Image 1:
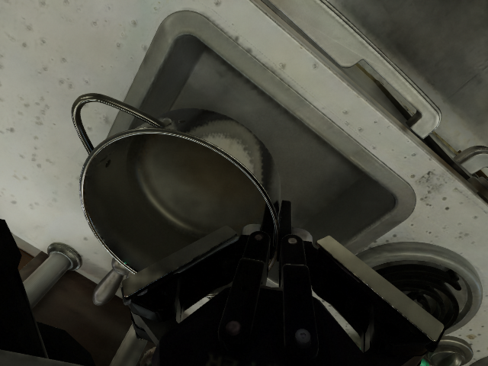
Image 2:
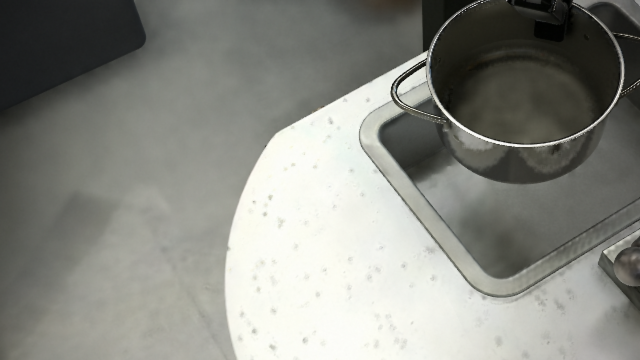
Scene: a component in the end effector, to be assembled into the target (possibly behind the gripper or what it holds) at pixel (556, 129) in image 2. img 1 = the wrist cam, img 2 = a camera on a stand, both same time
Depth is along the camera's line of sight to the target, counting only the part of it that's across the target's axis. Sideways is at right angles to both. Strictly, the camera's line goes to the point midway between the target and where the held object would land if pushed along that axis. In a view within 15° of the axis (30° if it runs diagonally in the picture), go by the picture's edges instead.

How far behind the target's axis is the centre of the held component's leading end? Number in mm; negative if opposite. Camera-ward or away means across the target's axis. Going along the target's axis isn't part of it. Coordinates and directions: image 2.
-18.2
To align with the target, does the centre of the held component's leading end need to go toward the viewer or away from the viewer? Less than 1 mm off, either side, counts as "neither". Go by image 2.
away
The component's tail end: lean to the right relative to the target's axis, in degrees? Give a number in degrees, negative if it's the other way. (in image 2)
0
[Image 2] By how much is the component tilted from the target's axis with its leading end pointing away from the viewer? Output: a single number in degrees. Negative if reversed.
+1
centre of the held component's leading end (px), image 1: (207, 178)
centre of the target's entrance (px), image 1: (243, 185)
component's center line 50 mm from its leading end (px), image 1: (183, 216)
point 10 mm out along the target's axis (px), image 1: (241, 191)
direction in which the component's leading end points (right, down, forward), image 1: [0.21, -0.51, 0.84]
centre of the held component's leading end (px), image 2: (518, 118)
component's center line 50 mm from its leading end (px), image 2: (523, 75)
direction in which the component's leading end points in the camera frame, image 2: [0.10, 0.52, 0.85]
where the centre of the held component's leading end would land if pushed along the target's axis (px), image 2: (515, 145)
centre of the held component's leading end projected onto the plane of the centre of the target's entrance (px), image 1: (218, 159)
